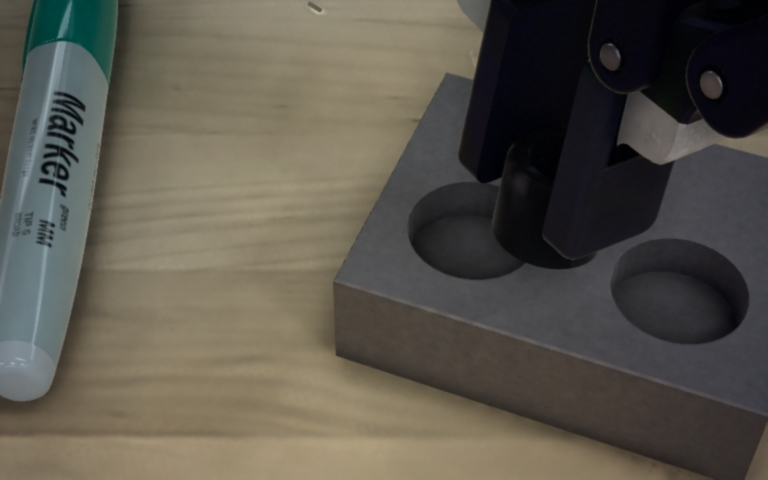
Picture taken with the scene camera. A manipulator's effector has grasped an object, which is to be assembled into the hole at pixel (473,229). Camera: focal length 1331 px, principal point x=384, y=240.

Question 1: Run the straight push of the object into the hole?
Not yet. Tilt the object's top 5° left and 8° toward the camera, pivoting on its bottom. Move the object 13.9 mm left and 10.4 mm away from the camera. Then guide it straight in.
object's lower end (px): x=546, y=231
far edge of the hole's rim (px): x=480, y=181
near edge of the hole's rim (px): x=466, y=280
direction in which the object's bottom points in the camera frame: [-0.11, 0.74, 0.66]
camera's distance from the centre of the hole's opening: 26.4 cm
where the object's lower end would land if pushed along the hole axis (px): x=540, y=277
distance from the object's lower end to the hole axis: 17.4 mm
